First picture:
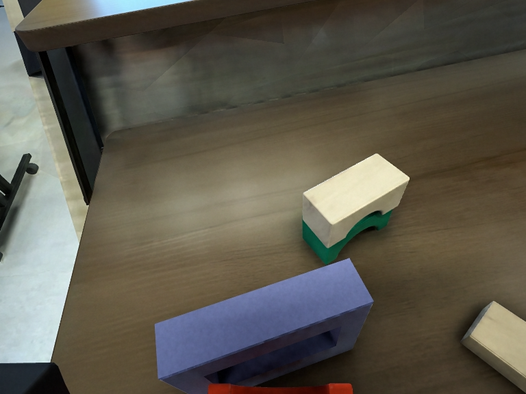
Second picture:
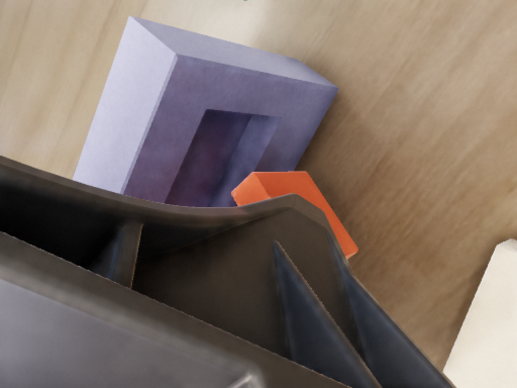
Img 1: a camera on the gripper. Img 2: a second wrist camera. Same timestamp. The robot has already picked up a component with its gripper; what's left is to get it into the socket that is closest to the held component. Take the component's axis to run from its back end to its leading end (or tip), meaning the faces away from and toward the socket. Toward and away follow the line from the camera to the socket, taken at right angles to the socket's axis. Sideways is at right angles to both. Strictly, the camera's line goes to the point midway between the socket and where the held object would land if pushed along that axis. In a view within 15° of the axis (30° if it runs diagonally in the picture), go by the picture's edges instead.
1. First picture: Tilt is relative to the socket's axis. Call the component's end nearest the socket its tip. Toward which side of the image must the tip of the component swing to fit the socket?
Left
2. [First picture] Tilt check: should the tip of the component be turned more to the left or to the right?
left
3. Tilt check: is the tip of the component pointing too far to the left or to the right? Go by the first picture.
right
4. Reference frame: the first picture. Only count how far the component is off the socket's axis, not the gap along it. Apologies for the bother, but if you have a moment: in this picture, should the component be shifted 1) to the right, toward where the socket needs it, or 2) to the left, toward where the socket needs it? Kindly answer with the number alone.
1
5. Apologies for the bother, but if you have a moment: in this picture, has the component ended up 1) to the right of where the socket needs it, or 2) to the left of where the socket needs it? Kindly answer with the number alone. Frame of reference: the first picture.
2
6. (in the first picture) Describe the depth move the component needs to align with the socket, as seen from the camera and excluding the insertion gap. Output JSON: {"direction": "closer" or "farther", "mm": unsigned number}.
{"direction": "farther", "mm": 2.4}
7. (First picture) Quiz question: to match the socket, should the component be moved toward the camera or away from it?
Away from it
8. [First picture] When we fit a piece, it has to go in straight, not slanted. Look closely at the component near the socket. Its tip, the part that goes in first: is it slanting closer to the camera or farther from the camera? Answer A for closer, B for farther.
A
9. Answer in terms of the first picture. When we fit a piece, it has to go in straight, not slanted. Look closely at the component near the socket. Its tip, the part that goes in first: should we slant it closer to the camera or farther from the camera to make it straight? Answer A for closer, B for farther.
B
